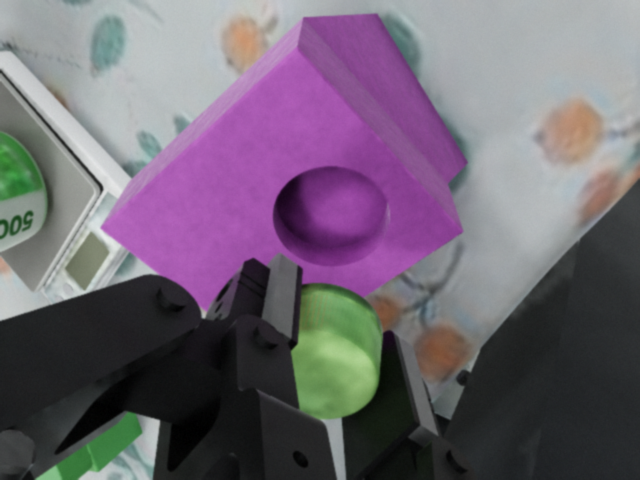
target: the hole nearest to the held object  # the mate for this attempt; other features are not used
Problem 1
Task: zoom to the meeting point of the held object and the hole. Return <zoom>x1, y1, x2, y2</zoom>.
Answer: <zoom>190, 110, 490, 410</zoom>
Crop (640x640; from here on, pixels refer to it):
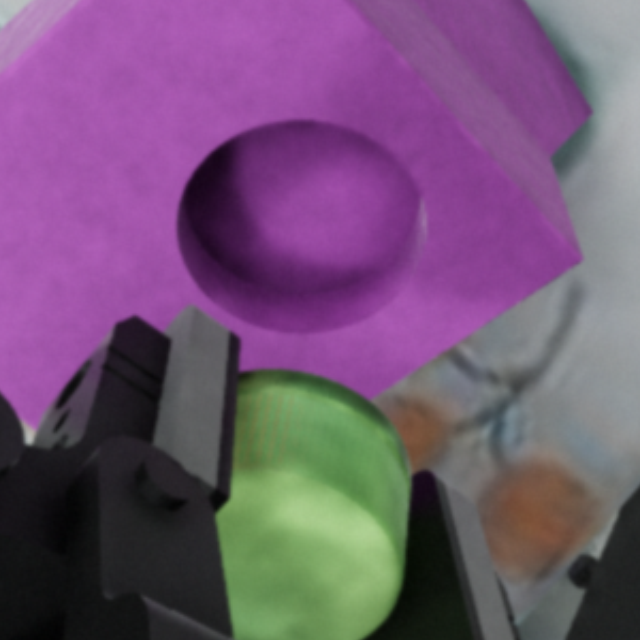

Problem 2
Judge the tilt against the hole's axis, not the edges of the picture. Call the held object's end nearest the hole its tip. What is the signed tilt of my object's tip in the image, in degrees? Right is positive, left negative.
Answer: 6°

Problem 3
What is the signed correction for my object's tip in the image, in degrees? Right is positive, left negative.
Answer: -6°

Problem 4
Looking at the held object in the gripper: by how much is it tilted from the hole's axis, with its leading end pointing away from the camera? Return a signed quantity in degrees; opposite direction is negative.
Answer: 1

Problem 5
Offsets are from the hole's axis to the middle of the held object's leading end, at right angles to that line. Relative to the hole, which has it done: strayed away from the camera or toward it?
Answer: away

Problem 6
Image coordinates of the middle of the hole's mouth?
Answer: (301, 232)

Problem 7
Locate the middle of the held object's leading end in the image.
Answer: (283, 469)

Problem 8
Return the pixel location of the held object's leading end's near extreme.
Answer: (286, 367)

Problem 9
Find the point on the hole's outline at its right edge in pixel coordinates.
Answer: (426, 235)

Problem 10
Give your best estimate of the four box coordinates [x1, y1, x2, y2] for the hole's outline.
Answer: [176, 120, 425, 333]

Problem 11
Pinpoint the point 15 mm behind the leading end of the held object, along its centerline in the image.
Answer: (267, 560)

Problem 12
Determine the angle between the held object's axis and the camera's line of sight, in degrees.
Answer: 42°

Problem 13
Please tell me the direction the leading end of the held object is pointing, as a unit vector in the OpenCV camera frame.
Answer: [0.12, -0.54, 0.83]

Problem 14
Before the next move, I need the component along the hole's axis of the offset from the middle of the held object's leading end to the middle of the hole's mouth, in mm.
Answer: 33.1 mm

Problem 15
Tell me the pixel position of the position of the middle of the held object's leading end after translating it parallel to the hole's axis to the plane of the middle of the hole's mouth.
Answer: (288, 310)
